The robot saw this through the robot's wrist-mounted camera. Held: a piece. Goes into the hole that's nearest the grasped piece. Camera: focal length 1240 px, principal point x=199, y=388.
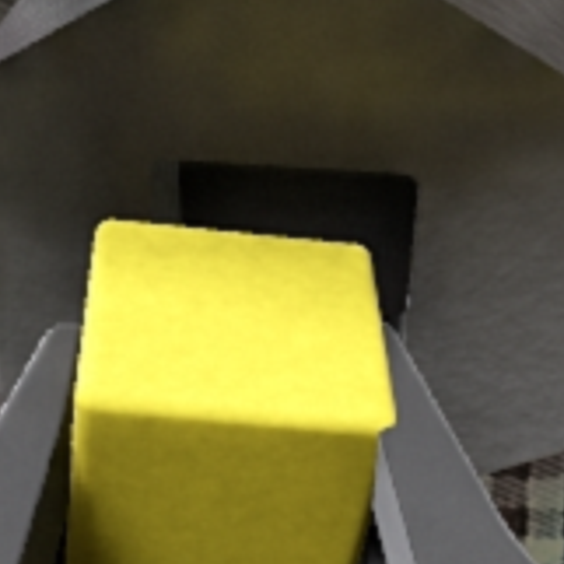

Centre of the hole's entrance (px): x=280, y=280
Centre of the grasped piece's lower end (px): x=219, y=332
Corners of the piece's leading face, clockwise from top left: x=97, y=211, x=372, y=240, x=324, y=437, x=84, y=414
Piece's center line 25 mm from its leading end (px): x=217, y=506
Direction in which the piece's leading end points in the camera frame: [0.02, -0.66, 0.75]
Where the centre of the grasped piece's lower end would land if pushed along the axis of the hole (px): x=245, y=242
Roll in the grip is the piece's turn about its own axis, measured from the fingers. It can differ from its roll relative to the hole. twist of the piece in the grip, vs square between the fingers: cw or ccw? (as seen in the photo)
cw
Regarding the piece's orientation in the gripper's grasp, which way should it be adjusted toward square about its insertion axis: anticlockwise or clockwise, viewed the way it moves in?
Anticlockwise
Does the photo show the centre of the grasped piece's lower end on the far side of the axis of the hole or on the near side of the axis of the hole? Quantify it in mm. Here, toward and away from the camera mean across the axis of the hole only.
Near side, 4.0 mm
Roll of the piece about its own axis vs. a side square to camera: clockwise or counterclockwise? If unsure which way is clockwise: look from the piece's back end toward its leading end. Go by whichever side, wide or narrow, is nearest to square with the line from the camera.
Clockwise
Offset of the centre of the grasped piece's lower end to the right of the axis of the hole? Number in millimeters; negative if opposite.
-5.1
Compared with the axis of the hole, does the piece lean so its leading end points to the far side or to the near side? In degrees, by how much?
Near side, 1°
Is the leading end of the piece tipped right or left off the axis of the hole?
Left
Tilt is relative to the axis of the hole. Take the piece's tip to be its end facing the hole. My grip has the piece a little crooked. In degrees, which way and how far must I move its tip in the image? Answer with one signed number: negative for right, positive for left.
-9°
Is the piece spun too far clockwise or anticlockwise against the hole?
clockwise
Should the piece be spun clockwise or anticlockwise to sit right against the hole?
anticlockwise
